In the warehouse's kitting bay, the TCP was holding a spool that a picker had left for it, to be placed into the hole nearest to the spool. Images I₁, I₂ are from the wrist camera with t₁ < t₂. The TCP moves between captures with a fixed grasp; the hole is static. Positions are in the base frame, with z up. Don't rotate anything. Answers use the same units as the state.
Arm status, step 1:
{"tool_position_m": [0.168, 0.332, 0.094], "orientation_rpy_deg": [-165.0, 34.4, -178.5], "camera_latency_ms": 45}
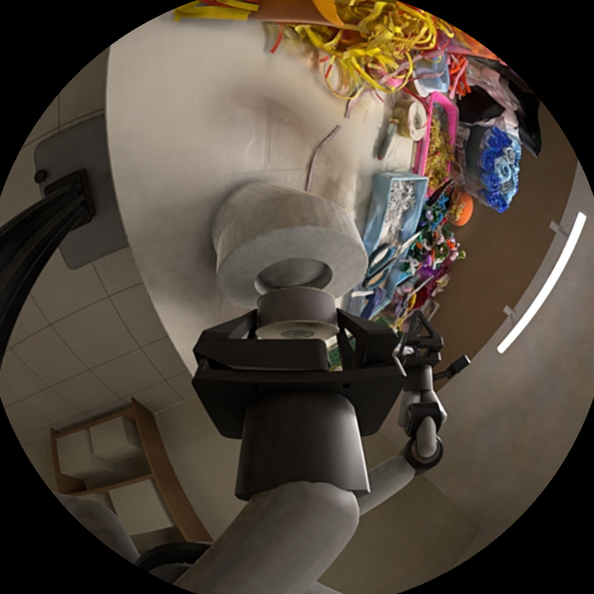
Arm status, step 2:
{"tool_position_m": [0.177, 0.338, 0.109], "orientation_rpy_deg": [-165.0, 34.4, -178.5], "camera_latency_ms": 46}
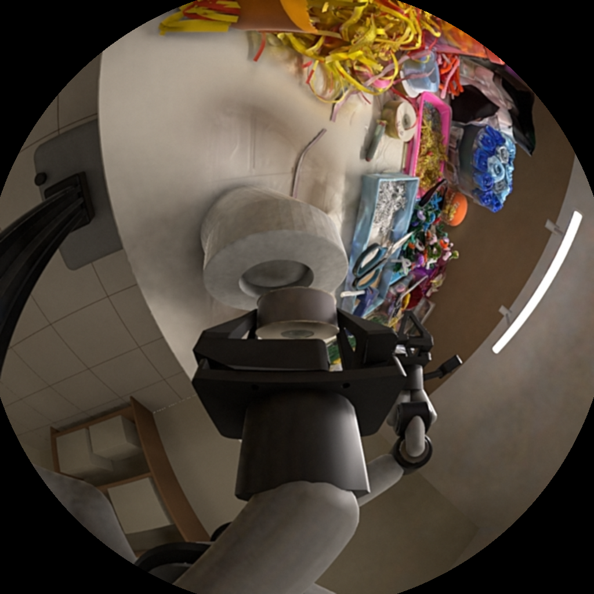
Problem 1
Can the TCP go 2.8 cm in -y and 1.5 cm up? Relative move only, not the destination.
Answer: [0.000, -0.028, 0.015]
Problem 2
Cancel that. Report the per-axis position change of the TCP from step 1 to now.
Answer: [0.009, 0.006, 0.015]
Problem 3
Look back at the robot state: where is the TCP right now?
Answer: [0.177, 0.338, 0.109]
